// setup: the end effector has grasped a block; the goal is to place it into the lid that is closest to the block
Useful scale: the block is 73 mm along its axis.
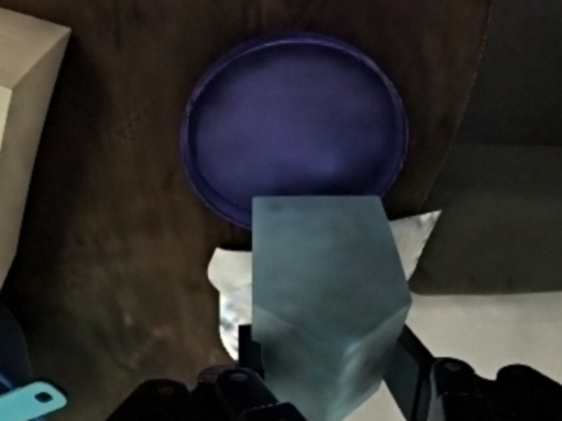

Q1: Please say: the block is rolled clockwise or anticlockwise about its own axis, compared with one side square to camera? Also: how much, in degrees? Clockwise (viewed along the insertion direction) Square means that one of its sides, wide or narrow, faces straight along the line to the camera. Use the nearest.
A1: Clockwise, 13°

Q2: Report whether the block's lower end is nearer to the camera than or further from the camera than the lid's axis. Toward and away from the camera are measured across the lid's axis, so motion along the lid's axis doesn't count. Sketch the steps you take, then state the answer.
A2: Leading end at [311, 244], lid at [296, 149]
Gap along the axis ≈ 24.4 mm
Pushed straight in, it lands at [304, 208]
Its miss has a component of 59.1 px further from the camera
Scale that way ≈ 1.92 px/mm
Offset = 59.1 / 1.92 = 30.8 mm
Final answer: Further

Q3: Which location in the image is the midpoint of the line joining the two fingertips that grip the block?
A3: [320, 345]

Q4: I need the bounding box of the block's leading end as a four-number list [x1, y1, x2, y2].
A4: [251, 194, 379, 287]

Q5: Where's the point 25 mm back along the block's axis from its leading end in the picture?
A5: [319, 289]

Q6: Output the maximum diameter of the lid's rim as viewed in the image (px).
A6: 221 px

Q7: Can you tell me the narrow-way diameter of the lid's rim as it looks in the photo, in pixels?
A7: 189 px

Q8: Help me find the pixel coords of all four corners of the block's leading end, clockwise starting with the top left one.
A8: [251, 194], [379, 194], [359, 285], [251, 287]

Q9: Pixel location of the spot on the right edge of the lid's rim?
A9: [405, 131]

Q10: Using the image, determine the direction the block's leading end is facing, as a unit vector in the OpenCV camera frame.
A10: [-0.03, -0.76, 0.65]

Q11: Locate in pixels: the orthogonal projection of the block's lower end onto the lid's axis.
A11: [303, 182]
